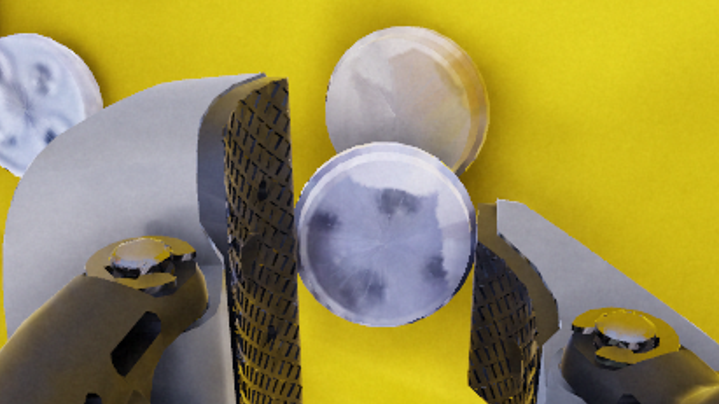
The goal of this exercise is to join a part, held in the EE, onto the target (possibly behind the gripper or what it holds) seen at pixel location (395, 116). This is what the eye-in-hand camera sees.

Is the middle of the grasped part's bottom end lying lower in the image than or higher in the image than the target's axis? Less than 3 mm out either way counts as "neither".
Lower

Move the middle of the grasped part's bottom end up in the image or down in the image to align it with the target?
Up

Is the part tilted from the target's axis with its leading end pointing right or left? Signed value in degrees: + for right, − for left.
-22

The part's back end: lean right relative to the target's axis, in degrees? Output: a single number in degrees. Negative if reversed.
22

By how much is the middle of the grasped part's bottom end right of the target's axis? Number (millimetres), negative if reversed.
2.9

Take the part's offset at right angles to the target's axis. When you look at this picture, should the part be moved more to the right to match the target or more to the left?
left

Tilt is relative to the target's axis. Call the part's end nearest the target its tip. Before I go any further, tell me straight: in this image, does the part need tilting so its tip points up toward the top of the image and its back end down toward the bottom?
Yes
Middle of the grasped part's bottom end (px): x=383, y=233
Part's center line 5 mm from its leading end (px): x=385, y=241
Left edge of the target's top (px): x=324, y=112
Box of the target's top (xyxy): [324, 38, 470, 192]
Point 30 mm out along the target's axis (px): x=314, y=154
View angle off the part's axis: 14 degrees
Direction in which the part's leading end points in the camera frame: [-0.02, -0.23, 0.97]
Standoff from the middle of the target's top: 13.1 mm
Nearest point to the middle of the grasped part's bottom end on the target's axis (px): x=364, y=131
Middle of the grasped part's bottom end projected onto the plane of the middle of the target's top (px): x=412, y=210
